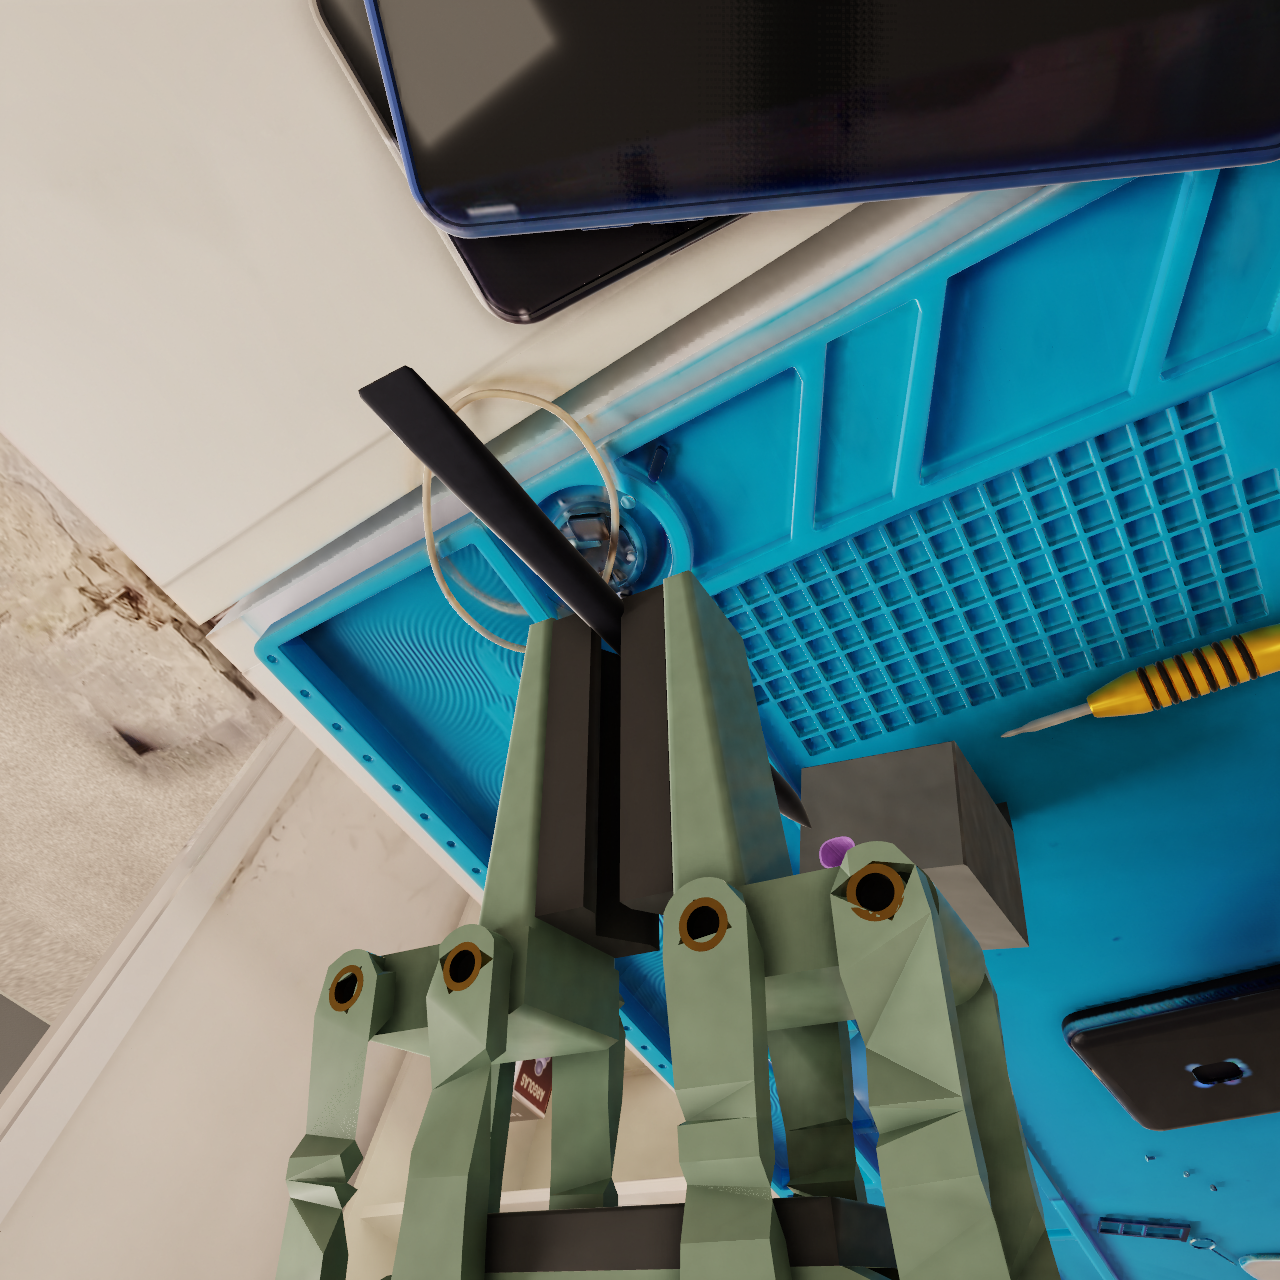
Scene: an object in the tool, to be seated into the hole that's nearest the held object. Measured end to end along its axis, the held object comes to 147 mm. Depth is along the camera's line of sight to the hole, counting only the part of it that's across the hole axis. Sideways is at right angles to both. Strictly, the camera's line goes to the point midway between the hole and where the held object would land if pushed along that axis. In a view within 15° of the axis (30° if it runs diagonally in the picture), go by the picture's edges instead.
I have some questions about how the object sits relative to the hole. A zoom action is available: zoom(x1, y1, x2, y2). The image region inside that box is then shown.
zoom(730, 750, 900, 920)
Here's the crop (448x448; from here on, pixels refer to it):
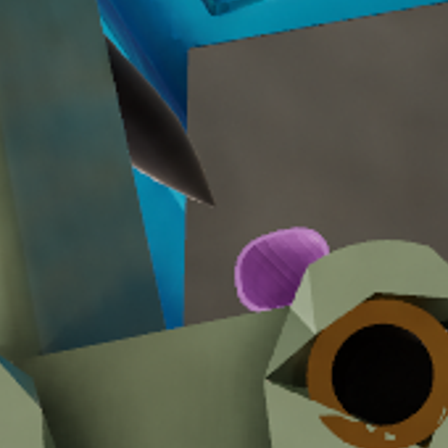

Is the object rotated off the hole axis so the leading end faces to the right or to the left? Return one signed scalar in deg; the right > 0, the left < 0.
0

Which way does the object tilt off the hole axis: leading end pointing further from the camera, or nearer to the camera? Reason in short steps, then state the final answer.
If it were straight, the object would be seen about 35° from end-on
It's seen about 28° from end-on
Its tail end leans 35 - 28 = 7° nearer to the camera, so its leading end points further from the camera
Answer: further

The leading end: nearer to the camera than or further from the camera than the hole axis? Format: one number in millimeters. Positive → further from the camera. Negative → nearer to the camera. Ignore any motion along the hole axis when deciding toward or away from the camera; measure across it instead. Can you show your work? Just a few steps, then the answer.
Leading end at [212, 204], hole at [282, 269]
Gap along the axis ≈ 19.4 mm
Pushed straight in, it lands at [297, 291]
Its miss has a component of 25.8 px nearer to the camera
Scale that way ≈ 9.33 px/mm
Offset = 25.8 / 9.33 = 2.8 mm
Answer: -2.8

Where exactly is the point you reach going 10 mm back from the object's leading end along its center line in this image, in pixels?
[173, 163]

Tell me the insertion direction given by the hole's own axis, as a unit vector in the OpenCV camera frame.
[0.54, 0.56, 0.63]

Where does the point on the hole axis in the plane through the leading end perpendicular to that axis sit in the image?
[197, 183]
